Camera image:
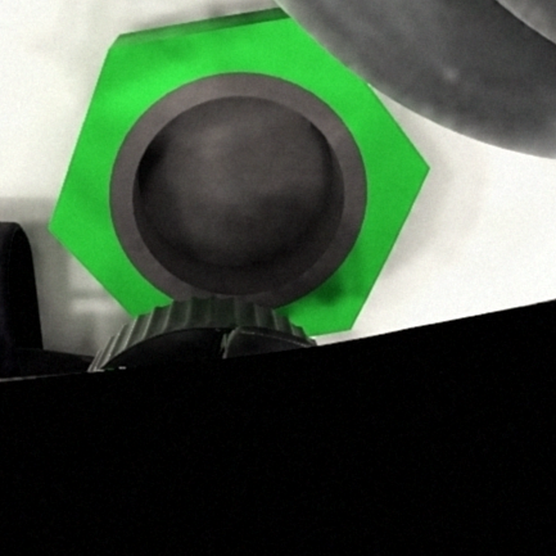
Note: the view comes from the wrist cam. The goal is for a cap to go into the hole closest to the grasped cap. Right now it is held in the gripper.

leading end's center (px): (211, 417)
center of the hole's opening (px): (239, 200)
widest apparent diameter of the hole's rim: 212 px
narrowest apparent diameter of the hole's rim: 198 px
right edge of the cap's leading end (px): (342, 407)
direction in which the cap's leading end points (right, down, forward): [0.06, -0.12, 0.99]
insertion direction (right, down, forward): [0.04, -0.27, 0.96]
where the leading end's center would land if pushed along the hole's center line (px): (209, 291)
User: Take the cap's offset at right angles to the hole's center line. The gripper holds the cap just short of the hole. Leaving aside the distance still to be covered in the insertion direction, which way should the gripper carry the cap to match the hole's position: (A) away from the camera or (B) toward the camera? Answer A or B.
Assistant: B
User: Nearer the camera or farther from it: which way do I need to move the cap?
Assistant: Nearer the camera.
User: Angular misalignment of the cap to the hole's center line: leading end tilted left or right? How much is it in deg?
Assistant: 0.4° right
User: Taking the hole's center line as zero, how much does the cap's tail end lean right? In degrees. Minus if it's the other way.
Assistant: -0.4
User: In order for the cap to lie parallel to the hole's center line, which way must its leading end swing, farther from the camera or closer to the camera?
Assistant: closer
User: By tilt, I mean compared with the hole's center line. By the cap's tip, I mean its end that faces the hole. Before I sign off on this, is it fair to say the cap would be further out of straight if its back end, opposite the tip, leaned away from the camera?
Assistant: No
